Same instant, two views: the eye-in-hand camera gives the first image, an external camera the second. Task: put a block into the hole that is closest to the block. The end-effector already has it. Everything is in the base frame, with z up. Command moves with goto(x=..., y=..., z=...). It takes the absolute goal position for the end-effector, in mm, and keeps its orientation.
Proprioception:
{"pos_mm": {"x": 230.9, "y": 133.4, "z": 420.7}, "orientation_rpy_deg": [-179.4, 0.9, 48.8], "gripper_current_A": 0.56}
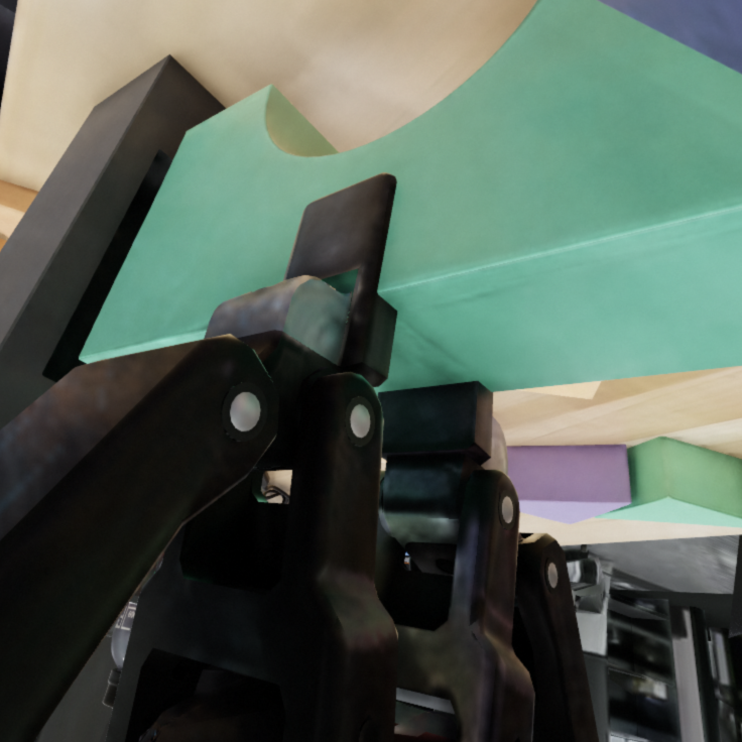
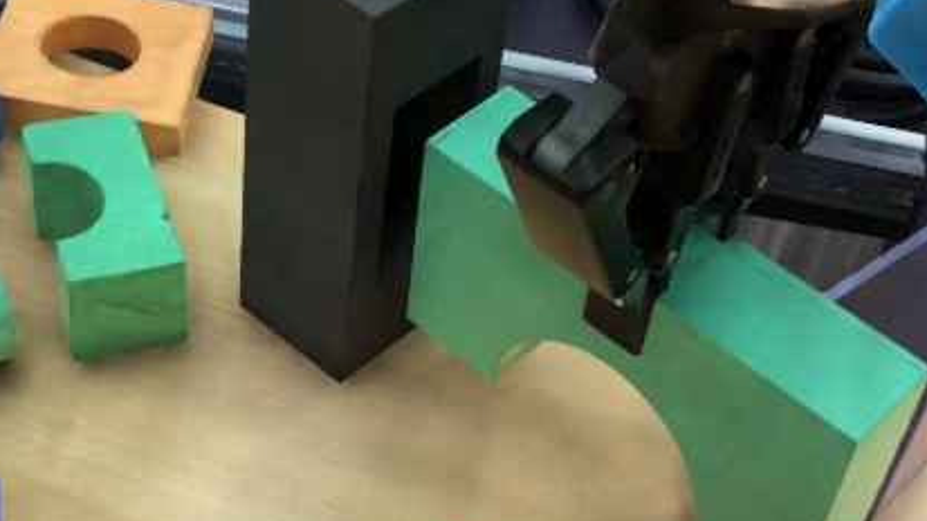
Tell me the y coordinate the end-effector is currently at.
133.4 mm
